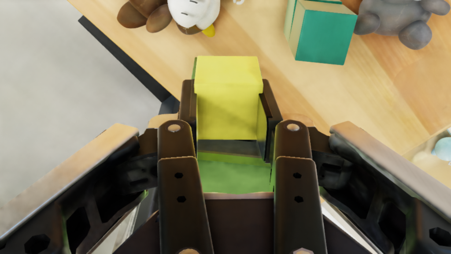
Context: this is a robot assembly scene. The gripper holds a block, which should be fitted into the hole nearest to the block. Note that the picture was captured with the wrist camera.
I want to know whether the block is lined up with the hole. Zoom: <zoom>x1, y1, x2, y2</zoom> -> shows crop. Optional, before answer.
<zoom>150, 80, 290, 220</zoom>
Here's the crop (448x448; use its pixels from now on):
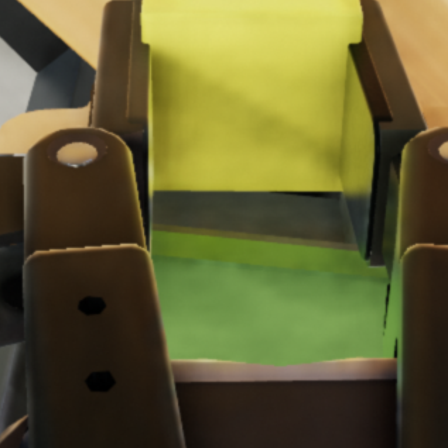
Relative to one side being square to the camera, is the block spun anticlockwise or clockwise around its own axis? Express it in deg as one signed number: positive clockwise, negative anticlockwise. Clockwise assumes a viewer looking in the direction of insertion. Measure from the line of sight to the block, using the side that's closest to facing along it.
-2
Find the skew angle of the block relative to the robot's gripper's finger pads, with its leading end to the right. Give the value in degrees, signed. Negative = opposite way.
0
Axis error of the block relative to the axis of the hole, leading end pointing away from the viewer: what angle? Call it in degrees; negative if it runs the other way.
4
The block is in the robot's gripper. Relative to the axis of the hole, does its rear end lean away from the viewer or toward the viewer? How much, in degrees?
Toward, 4°
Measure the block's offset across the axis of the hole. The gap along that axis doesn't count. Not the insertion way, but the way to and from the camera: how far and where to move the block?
3 mm farther from the camera
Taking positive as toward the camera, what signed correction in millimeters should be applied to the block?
-3 mm
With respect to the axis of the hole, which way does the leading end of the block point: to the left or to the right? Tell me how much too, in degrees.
Right, 6°
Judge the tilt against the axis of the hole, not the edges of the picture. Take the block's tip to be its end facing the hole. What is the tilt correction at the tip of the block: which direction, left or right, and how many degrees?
Left, 6°
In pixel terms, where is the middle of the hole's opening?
(260, 172)
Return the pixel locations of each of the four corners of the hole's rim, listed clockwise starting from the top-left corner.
(159, 108), (354, 129), (375, 246), (147, 223)
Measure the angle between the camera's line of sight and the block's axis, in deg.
55°
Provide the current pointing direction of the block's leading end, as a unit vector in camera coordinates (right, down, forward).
[-0.02, 0.81, 0.58]
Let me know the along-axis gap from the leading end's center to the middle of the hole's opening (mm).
8 mm
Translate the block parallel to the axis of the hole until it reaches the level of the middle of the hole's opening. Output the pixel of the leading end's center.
(238, 179)
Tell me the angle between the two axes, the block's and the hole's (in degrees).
7°
